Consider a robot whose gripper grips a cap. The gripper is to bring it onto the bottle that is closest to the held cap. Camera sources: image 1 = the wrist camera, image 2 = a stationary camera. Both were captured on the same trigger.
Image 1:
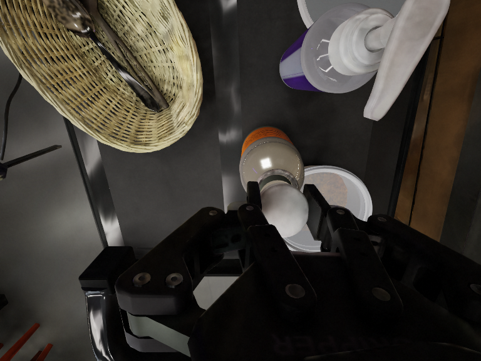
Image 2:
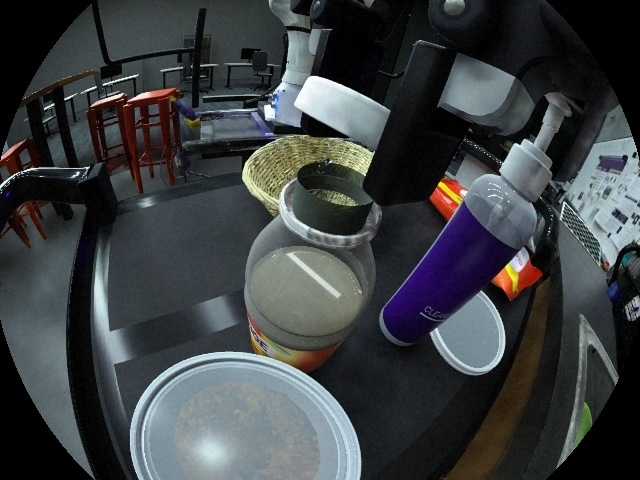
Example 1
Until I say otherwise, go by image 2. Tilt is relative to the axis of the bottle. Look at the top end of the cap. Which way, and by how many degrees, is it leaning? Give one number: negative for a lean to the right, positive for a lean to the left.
-12.3°
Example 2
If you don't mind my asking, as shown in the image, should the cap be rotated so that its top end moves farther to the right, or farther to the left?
Its top end should move 12.3° farther to the left.
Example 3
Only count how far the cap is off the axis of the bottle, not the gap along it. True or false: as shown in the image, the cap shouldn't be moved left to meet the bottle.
True
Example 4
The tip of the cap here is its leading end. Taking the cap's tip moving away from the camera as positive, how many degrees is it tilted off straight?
-10.4°
